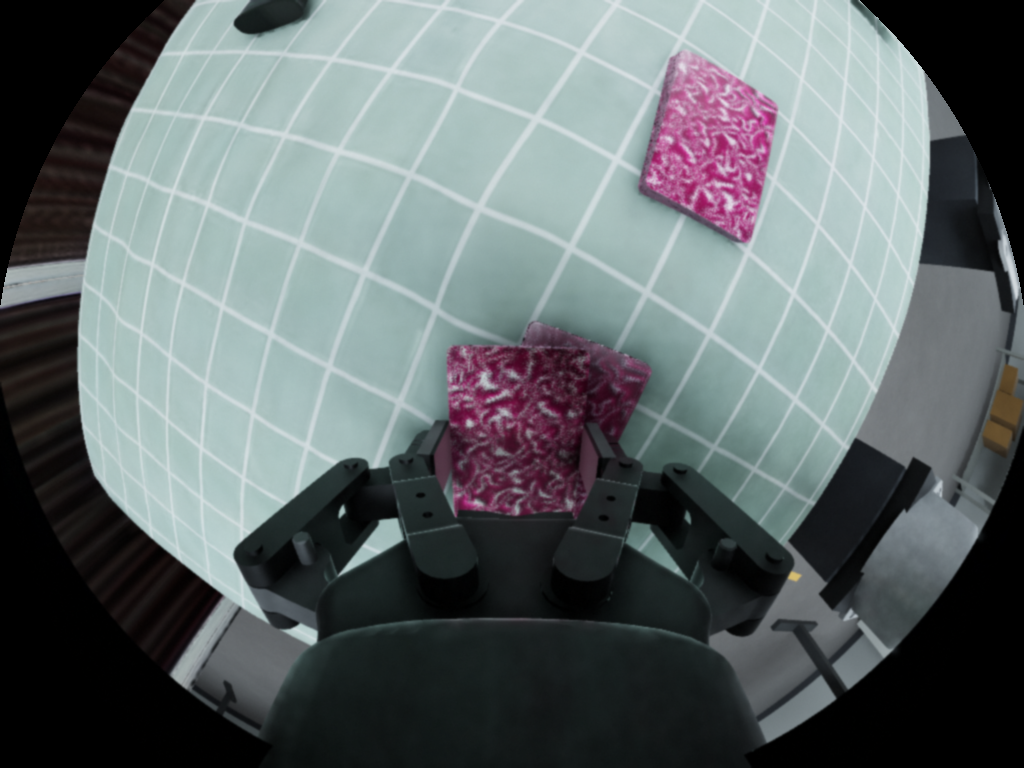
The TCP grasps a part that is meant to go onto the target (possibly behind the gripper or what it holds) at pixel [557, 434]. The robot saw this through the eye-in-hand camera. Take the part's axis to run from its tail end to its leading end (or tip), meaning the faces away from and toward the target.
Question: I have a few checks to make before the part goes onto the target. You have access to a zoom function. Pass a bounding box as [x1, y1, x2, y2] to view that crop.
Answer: [320, 240, 720, 640]
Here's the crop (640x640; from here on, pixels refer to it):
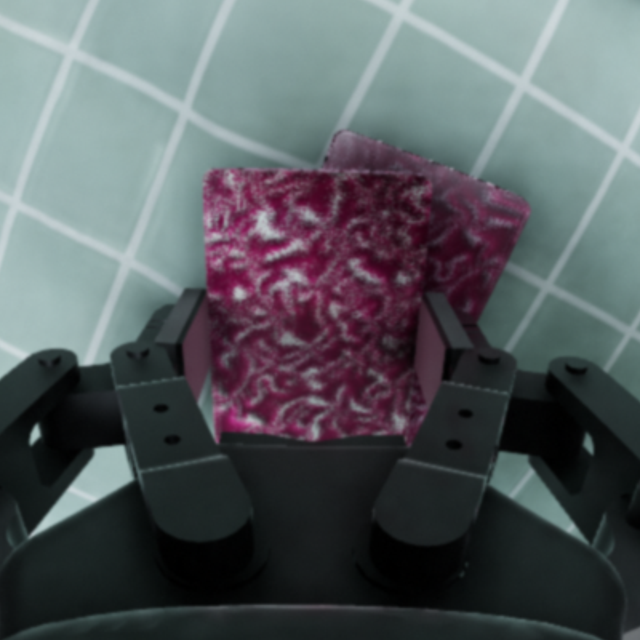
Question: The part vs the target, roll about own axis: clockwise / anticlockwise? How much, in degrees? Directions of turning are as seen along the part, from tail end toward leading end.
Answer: Anticlockwise, 19°
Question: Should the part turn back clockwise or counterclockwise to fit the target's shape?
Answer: clockwise
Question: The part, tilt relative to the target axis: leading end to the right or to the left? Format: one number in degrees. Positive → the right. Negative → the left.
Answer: 1
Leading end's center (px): (312,326)
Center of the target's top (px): (380,311)
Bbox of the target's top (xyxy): [245, 132, 512, 449]
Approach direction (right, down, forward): [-0.01, -0.27, 0.96]
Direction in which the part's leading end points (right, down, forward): [0.01, -0.27, 0.96]
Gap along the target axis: 3.2 mm
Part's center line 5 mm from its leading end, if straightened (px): (313,334)
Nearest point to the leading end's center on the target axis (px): (381,315)
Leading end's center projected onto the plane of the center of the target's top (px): (312,321)
